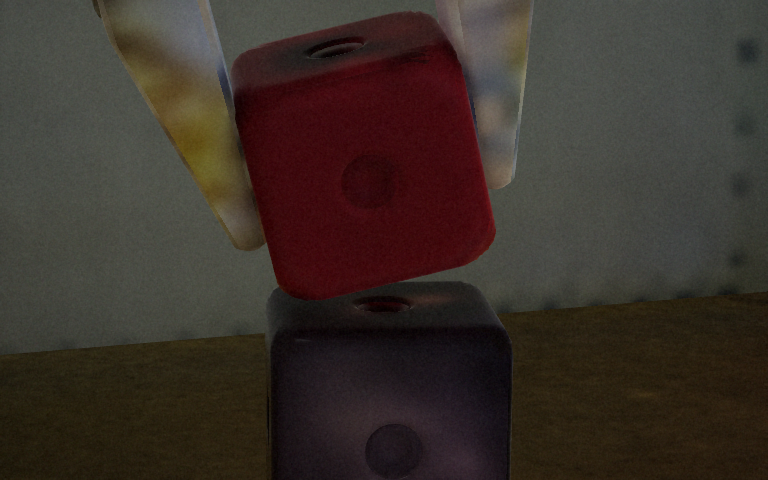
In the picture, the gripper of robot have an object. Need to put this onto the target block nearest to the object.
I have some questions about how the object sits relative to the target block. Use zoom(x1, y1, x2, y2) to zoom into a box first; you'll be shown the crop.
zoom(170, 0, 590, 420)
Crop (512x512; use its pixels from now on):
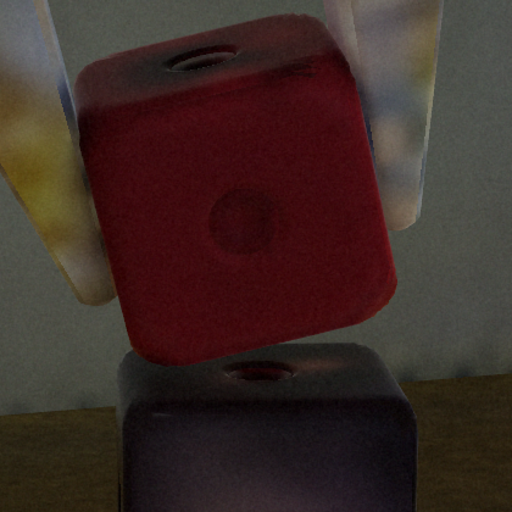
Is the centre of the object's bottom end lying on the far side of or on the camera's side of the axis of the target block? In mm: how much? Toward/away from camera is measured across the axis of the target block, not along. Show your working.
Lower end at [260, 306], target block at [258, 368]
Gap along the axis ≈ 7.5 mm
Pushed straight on, it lands at [260, 364]
Its miss has a component of 3.6 px away from the camera
Scale that way ≈ 1.87 px/mm
Offset = 3.6 / 1.87 = 1.9 mm
Final answer: Far side, 1.9 mm
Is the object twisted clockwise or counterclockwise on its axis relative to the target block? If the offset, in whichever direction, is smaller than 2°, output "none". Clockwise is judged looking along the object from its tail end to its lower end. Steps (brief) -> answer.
Across its lower end, its midline runs from [136, 336] to [384, 276]
Matched to the target block, that would run from [136, 337] to [384, 276]
So it's rolled about 1° clockwise
Final answer: none
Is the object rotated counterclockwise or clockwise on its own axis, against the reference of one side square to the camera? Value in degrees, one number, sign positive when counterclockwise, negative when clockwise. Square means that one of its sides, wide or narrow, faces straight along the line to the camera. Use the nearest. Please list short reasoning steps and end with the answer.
Across its lower end, its midline runs from [136, 336] to [384, 276]
Square to the camera, that would run from [135, 335] to [384, 277]
So it's rolled about 1° counterclockwise
Final answer: 1
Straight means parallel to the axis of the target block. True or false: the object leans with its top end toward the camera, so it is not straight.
True
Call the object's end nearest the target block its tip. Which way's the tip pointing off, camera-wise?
Away from the camera.
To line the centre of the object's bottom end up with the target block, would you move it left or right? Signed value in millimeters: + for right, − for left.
-0.3
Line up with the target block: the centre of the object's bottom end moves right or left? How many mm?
Left, 0.3 mm
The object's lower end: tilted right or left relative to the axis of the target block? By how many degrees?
Right, 12°
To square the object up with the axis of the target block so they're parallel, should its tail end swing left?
No
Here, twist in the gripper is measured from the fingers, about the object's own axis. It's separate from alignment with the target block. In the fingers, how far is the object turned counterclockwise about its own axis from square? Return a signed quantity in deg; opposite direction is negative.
-1
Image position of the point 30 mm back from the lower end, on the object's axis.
[207, 81]
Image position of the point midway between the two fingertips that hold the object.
[241, 231]
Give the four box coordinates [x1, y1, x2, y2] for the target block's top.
[120, 335, 411, 406]
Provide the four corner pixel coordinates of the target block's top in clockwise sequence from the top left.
[120, 342], [370, 335], [411, 397], [129, 406]
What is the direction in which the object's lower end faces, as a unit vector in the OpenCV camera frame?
[0.21, 0.92, 0.34]
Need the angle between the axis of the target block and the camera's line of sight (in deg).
76°
